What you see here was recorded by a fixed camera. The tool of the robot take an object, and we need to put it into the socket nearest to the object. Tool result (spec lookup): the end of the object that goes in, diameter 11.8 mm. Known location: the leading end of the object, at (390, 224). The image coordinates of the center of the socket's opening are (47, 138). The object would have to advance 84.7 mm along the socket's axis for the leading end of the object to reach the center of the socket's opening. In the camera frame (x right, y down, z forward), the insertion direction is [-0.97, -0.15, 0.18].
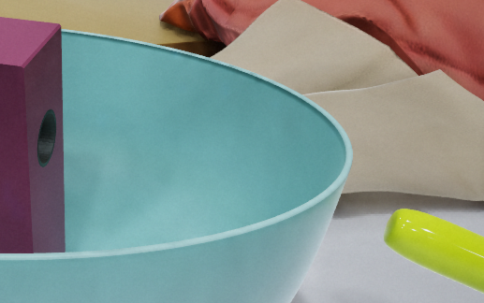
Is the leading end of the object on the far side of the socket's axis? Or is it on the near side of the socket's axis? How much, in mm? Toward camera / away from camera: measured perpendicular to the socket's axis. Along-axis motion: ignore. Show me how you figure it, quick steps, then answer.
Leading end at (390, 224), socket at (47, 138)
Gap along the axis ≈ 84.7 mm
Pushed straight in, it lands at (36, 168)
Its miss has a component of 6.3 px to the near side
Scale that way ≈ 1.18 px/mm
Offset = 6.3 / 1.18 = 5.3 mm
So: 5.3 mm to the near side
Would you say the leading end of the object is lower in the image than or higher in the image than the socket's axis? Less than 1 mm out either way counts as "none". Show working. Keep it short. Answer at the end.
Leading end at (390, 224), socket at (47, 138)
Gap along the axis ≈ 84.7 mm
Pushed straight in, it lands at (36, 168)
Its miss has a component of 31.8 px toward the bottom of the picture
Scale that way ≈ 3.94 px/mm
Offset = 31.8 / 3.94 = 8.1 mm
So: Lower
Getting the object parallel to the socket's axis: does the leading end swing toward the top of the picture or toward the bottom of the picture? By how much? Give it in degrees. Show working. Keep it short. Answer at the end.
Leading end at (390, 224)
10 mm back along its center line: (432, 243)
If it were straight, that would be at (436, 232)
The difference has a component of 11.5 px toward the bottom of the picture
At about 4.44 px/mm, that's 11.5 / 4.44 = 2.6 mm
Its back end leans asin(2.6 / 10) = 15° that way, so its leading end points toward the top of the picture
So: 15° down
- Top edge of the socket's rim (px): (51, 113)
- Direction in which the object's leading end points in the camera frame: [-0.91, -0.40, 0.13]
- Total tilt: 15°
